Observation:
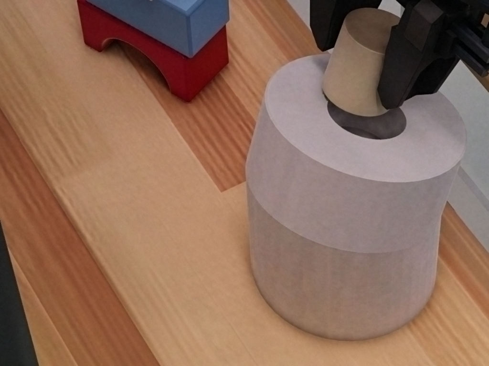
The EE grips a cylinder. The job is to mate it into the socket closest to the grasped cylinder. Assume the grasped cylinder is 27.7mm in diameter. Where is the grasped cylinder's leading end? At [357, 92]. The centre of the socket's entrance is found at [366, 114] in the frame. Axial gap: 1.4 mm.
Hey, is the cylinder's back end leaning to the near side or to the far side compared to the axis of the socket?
Near side

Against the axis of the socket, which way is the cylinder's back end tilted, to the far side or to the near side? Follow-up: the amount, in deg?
2° to the near side

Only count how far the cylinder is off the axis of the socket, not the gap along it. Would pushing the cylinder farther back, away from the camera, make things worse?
Yes

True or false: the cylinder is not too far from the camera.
False

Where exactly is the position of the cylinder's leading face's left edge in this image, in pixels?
[322, 80]

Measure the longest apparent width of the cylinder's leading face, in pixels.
74

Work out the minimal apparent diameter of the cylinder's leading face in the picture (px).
44

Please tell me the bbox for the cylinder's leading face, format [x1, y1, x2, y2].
[321, 68, 392, 117]

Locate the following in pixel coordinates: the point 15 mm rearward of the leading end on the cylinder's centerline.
[369, 61]

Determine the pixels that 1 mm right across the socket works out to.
2.7

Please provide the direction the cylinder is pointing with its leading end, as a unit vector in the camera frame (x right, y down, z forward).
[-0.25, 0.72, 0.64]

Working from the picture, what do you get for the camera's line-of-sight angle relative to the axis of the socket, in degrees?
56

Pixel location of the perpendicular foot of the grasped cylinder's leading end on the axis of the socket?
[367, 111]

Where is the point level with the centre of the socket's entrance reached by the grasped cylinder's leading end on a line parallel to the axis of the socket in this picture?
[356, 95]
